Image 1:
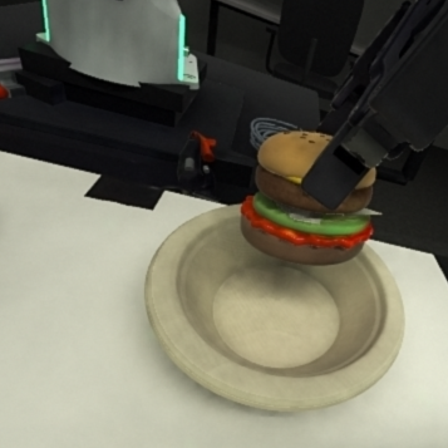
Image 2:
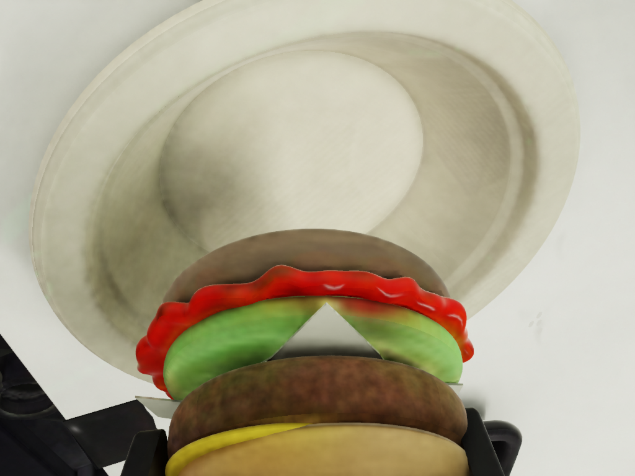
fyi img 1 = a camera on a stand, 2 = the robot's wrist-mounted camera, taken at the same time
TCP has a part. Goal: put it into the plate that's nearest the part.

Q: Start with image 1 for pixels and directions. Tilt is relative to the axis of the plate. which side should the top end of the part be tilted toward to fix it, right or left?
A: right
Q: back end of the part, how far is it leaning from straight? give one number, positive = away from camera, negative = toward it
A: +12°
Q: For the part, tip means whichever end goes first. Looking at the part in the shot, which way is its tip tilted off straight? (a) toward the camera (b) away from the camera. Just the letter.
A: a
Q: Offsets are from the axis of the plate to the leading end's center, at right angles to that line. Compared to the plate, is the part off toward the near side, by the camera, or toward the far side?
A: Toward the far side, 13.6 mm.
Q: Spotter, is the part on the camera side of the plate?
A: No
